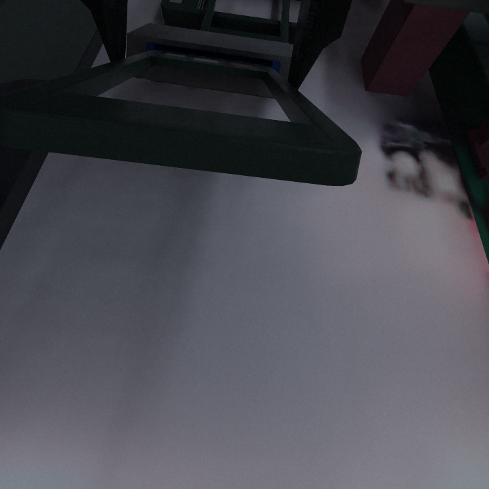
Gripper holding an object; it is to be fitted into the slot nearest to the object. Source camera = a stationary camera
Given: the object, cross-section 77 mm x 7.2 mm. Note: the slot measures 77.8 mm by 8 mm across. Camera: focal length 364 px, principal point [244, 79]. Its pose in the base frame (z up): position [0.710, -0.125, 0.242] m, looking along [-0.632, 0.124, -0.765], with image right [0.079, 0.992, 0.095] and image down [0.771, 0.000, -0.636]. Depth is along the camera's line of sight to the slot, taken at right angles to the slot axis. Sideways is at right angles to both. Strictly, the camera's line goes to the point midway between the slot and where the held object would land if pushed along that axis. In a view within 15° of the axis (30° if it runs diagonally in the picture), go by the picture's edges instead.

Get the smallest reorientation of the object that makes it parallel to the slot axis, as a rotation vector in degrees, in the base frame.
[4, 9, -3]
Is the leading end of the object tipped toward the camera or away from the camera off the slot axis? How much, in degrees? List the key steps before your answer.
If it were straight, the object would be seen about 16° from end-on
It's seen about 6° from end-on
Its tail end leans 16 - 6 = 10° toward the camera, so its leading end points away from the camera
Answer: away, 10 degrees
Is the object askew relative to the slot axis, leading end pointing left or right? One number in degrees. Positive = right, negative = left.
0
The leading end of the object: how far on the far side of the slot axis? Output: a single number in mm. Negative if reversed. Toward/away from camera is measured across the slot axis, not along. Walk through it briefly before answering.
Leading end at [211, 63], slot at [212, 58]
Gap along the axis ≈ 5.5 mm
Pushed straight in, it lands at [212, 61]
Its miss has a component of 2.7 px away from the camera
Scale that way ≈ 1.48 px/mm
Offset = 2.7 / 1.48 = 1.8 mm
Answer: 1.8
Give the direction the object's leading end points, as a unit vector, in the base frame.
[-0.74, 0.07, -0.67]
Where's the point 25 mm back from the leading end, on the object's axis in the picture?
[209, 67]
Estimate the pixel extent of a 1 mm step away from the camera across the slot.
1.5
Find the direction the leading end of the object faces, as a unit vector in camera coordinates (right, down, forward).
[-0.05, -0.14, 0.99]
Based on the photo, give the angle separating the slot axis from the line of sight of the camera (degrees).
15 degrees
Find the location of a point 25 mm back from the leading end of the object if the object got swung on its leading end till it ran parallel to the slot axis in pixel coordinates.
[206, 73]
